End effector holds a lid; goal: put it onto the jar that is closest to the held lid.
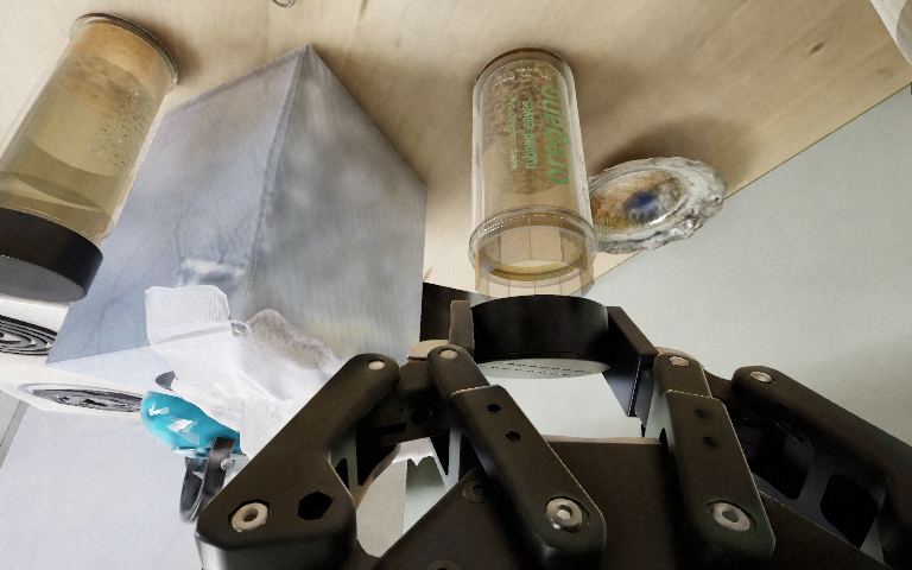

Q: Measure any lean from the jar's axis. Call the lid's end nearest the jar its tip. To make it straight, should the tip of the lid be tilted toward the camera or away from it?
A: The tip should be tilted 8° away from the camera.
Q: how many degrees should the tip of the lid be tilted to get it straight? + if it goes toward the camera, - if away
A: -8°
